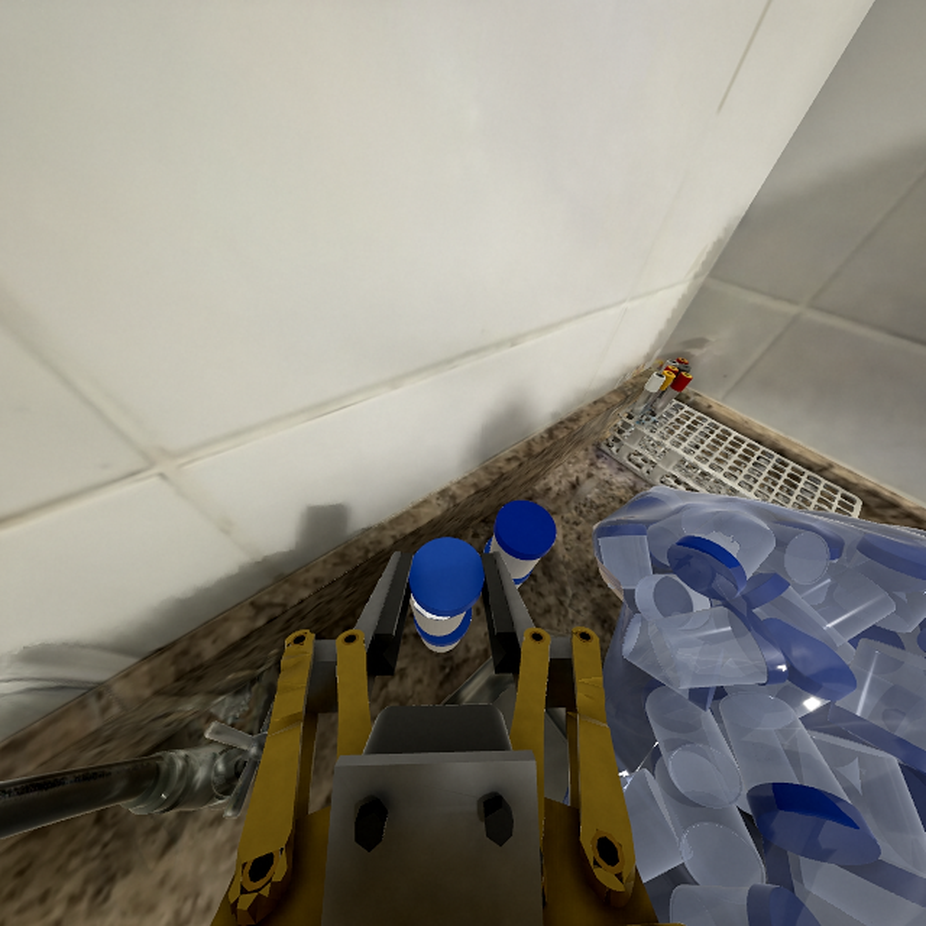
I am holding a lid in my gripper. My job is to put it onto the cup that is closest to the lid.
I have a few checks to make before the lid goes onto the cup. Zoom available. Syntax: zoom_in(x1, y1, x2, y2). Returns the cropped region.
zoom_in(380, 520, 530, 670)
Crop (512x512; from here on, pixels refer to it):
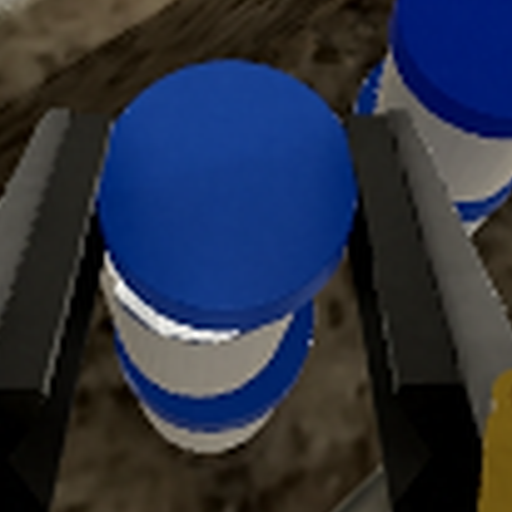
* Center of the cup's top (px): (207,219)
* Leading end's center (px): (227,198)
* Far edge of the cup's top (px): (214,118)
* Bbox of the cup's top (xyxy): [99, 120, 310, 332]
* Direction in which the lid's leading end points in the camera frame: [-0.05, 0.70, 0.72]
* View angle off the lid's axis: 23.2°
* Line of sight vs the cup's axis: 18.9°
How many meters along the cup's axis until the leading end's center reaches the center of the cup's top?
Hard to tell at this size: about 0.0000 to 0.0130 m. A closer look would help.
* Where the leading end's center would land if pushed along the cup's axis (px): (225,216)
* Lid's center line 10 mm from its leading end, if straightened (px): (229,177)
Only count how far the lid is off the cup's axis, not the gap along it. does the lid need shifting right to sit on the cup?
no
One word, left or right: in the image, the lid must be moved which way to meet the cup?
left
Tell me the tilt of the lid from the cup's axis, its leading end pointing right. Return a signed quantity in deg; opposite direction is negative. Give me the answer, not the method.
1.5
